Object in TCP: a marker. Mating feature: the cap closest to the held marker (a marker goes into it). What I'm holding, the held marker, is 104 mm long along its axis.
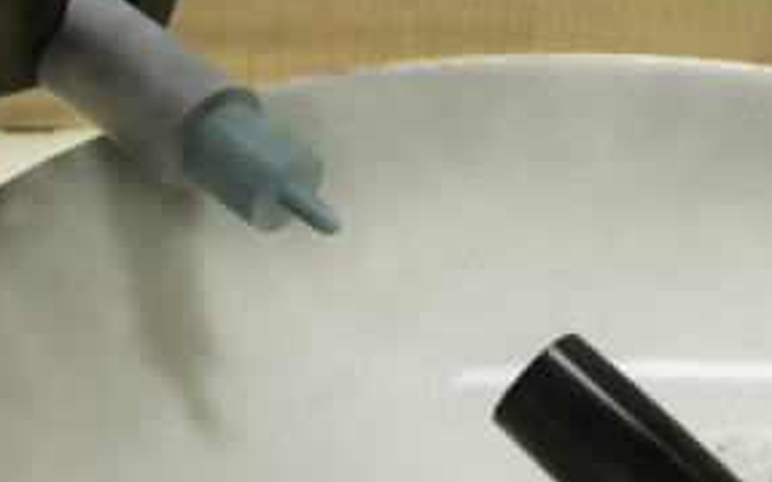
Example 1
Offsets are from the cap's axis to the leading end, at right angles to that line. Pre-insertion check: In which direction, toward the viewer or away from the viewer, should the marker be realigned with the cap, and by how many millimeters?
Away from the viewer, 5.4 mm
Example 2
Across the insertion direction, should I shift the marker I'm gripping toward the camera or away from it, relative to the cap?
I should shift it away from the camera.
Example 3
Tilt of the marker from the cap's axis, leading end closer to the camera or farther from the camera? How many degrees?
Closer, 5°
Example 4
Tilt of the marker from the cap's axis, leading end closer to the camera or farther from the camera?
Closer
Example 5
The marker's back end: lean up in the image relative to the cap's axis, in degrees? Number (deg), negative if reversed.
-6
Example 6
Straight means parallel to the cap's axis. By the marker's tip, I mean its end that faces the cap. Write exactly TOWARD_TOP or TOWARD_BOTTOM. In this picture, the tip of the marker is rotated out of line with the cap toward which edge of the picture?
TOWARD_TOP
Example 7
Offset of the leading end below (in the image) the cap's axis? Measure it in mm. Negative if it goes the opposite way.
2.3
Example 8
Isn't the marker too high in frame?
No
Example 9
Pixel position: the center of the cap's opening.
(533, 376)
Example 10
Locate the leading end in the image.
(338, 229)
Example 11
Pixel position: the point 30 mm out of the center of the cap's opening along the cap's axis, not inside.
(322, 184)
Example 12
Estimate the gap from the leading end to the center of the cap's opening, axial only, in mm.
23.3 mm
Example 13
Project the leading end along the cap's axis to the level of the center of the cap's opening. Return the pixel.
(509, 386)
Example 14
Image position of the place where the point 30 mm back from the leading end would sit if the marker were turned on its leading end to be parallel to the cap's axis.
(126, 35)
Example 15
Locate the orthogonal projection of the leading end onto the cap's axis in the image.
(369, 226)
